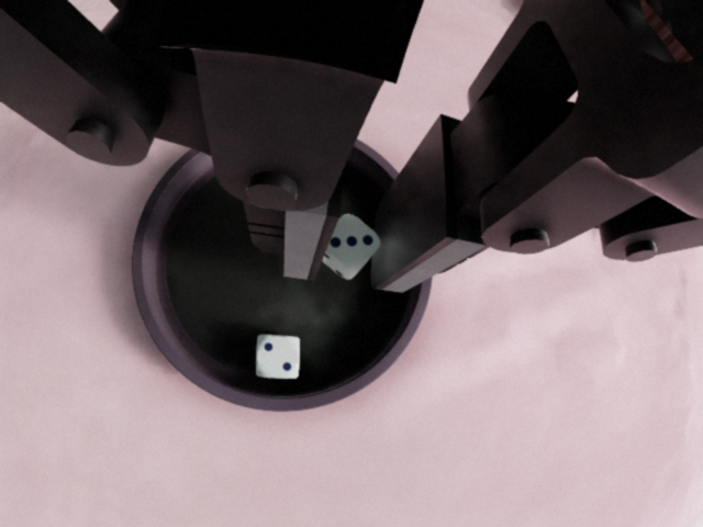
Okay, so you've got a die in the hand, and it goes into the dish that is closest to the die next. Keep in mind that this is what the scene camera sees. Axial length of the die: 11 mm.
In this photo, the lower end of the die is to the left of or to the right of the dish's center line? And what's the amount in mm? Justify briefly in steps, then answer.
Lower end at (343, 252), dish at (282, 245)
Gap along the axis ≈ 6.0 mm
Pushed straight in, it lands at (339, 258)
Its miss has a component of 58.2 px to the right
Scale that way ≈ 3.87 px/mm
Offset = 58.2 / 3.87 = 15.0 mm
Answer: right, 15.0 mm
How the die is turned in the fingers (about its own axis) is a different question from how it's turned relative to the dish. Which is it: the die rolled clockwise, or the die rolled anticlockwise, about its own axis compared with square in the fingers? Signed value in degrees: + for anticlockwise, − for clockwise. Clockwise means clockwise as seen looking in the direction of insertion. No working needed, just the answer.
-33
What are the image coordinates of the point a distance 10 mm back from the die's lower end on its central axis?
(351, 242)
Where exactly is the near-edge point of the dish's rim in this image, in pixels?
(240, 392)
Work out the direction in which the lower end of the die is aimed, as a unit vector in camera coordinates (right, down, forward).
[-0.19, 0.18, 0.97]
